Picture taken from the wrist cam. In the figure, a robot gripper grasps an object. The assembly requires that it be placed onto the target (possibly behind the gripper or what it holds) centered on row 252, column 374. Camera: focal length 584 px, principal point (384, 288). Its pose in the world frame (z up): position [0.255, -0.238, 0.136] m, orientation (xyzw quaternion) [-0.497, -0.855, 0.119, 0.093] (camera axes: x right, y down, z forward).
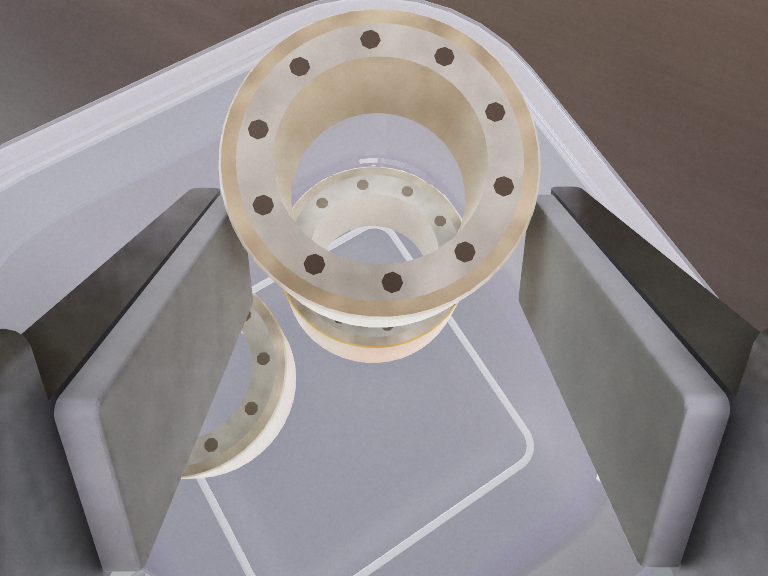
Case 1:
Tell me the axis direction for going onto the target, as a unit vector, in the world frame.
[0.00, 0.00, -1.00]

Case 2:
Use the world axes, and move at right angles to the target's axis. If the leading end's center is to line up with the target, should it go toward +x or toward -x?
-x

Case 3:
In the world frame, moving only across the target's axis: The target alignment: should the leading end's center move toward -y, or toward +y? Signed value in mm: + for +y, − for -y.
-1.3

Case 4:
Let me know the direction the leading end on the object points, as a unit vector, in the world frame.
[-0.16, -0.08, -0.98]

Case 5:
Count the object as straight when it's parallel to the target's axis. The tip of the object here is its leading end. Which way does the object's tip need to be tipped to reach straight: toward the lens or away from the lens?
Toward the lens, by 10°.

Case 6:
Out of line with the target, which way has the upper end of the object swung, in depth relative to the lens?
Toward the lens

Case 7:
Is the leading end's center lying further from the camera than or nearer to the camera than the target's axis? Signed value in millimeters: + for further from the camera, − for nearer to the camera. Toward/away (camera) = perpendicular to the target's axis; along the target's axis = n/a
-3.0

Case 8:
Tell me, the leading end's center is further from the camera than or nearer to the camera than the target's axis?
Nearer

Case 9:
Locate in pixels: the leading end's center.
(378, 196)

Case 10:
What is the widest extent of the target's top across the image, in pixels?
195 px

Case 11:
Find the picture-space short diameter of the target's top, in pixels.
181 px

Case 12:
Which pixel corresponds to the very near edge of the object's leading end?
(369, 327)

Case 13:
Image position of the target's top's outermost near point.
(367, 348)

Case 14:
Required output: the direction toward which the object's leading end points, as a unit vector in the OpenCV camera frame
[-0.03, 0.12, 0.99]

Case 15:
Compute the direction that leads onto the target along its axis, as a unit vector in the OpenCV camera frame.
[-0.04, 0.30, 0.95]

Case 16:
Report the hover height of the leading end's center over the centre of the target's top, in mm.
32.3 mm

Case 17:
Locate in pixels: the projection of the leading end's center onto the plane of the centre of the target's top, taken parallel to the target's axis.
(373, 265)

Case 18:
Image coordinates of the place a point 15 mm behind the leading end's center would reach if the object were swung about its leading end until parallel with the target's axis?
(381, 146)
